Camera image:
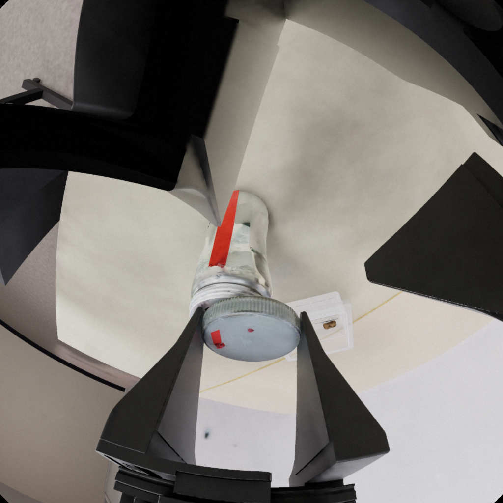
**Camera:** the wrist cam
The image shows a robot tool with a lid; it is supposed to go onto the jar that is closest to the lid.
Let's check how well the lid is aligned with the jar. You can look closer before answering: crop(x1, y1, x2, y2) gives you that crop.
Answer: crop(130, 210, 370, 450)
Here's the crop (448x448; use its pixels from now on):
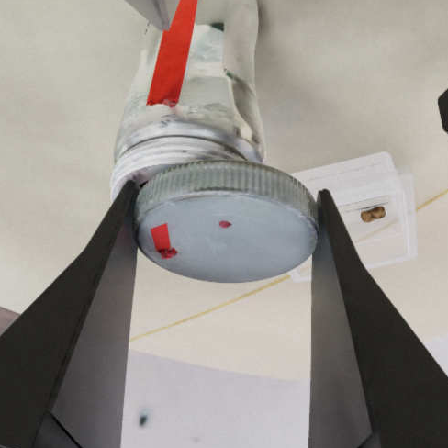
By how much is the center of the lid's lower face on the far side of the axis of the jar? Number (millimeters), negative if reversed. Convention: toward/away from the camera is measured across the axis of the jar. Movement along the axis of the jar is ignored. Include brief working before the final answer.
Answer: Leading end at (226, 215), jar at (183, 208)
Gap along the axis ≈ 3.4 mm
Pushed straight on, it lands at (226, 205)
Its miss has a component of 6.1 px to the near side
Scale that way ≈ 1.79 px/mm
Offset = 6.1 / 1.79 = 3.4 mm
So: -3.4
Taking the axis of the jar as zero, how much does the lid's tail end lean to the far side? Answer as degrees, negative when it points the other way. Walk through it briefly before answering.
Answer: Leading end at (226, 215)
10 mm back along its center line: (225, 244)
If it were straight, that would be at (225, 245)
The difference has a component of 0.4 px to the near side
At about 1.67 px/mm, that's 0.4 / 1.67 = 0.2 mm
Its tail end leans asin(0.2 / 10) = 1° that way, so its leading end points to the far side
So: -1
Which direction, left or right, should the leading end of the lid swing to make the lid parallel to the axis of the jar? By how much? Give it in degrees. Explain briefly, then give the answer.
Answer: Leading end at (226, 215)
10 mm back along its center line: (225, 244)
If it were straight, that would be at (225, 245)
The difference has a component of 0.2 px left
At about 3.61 px/mm, that's 0.2 / 3.61 = 0.1 mm
Its tail end leans asin(0.1 / 10) = 1° that way, so its leading end points right
So: Left, 1 degree
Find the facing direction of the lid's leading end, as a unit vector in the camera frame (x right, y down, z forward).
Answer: [0.03, -0.63, 0.77]
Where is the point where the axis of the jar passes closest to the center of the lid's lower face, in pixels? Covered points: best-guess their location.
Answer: (182, 218)
